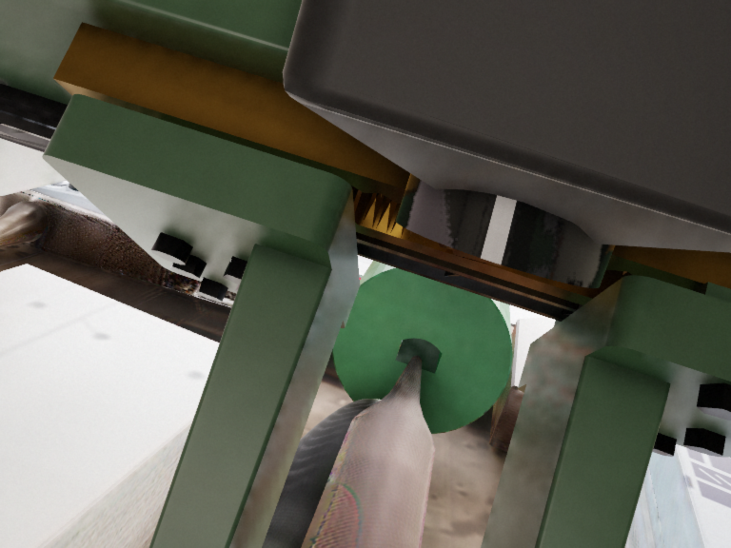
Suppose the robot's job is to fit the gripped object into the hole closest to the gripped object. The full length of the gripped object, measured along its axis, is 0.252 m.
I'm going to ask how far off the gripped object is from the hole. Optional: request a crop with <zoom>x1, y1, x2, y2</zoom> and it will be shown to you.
<zoom>360, 310, 460, 410</zoom>
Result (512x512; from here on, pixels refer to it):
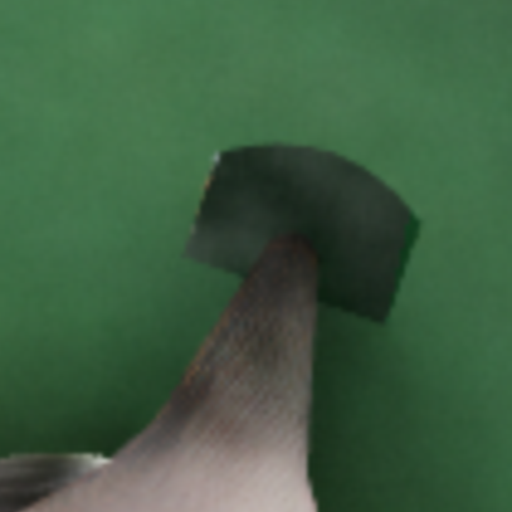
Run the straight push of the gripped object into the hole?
Yes. It's lined up and straight, so slide it straight in.
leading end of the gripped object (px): [294, 249]
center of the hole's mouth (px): [306, 221]
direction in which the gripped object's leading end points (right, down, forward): [0.19, -0.27, 0.95]
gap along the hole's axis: 1.0 mm
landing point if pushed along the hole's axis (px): [295, 242]
